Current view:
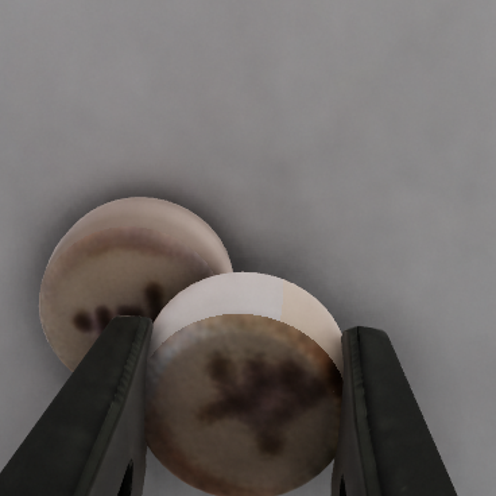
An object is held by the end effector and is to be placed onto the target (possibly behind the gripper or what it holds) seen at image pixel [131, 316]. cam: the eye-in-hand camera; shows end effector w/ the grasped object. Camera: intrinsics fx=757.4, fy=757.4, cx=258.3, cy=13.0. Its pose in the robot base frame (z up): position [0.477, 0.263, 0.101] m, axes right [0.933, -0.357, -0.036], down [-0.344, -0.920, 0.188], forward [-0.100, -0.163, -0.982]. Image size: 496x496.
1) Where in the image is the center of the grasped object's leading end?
(246, 357)

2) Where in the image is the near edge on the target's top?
(148, 228)

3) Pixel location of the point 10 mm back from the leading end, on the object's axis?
(241, 413)

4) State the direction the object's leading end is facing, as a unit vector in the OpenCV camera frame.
[0.04, -0.20, 0.98]

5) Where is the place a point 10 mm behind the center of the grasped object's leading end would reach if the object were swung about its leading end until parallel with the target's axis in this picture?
(242, 411)

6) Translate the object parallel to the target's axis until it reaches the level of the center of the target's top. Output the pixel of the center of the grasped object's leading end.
(247, 343)

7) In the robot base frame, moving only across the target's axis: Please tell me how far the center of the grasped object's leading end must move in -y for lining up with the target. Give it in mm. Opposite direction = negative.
-9.0

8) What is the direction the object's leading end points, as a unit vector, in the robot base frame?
[0.01, 0.01, -1.00]

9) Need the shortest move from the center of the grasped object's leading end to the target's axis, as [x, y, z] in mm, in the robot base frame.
[-13.1, 9.0, 0.0]

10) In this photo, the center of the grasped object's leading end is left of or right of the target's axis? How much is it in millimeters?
15.9 mm right

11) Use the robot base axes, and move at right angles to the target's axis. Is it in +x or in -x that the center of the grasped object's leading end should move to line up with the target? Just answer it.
-x

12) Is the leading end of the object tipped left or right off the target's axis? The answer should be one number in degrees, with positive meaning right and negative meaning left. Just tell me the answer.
0

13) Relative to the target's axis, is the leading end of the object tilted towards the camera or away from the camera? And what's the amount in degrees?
1 deg towards

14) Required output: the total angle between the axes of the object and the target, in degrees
1
